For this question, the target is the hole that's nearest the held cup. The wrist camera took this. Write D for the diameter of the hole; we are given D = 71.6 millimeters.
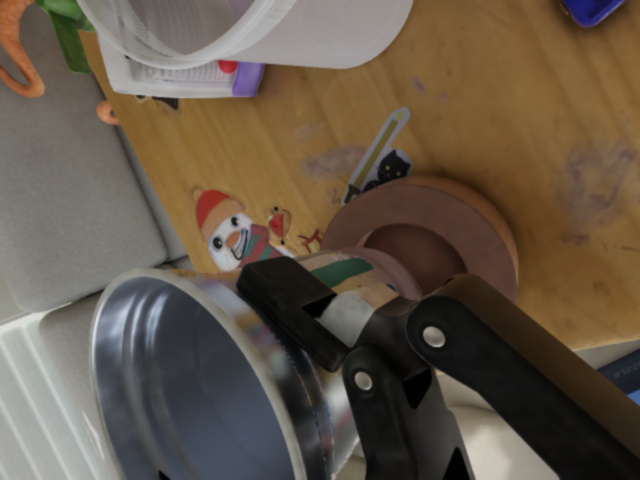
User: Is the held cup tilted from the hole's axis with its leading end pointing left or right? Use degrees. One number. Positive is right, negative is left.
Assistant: 7
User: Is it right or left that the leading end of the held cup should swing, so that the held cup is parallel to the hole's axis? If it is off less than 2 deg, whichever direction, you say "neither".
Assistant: Left
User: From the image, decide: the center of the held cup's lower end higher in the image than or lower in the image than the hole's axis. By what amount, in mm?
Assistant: Lower, 8 mm
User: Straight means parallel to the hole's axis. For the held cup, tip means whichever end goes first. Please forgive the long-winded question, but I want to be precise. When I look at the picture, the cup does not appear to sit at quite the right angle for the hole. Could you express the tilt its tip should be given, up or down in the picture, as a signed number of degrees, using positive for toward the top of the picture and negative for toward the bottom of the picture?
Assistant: +6°
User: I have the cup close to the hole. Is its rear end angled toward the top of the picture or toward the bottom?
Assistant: Top
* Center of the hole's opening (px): (404, 282)
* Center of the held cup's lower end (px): (369, 305)
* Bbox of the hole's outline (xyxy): [348, 223, 470, 338]
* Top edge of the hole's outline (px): (409, 223)
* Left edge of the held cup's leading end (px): (320, 291)
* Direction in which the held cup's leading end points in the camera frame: [0.57, -0.15, 0.81]
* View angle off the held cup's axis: 33 deg
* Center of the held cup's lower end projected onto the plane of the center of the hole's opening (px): (381, 290)
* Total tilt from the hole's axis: 9 deg
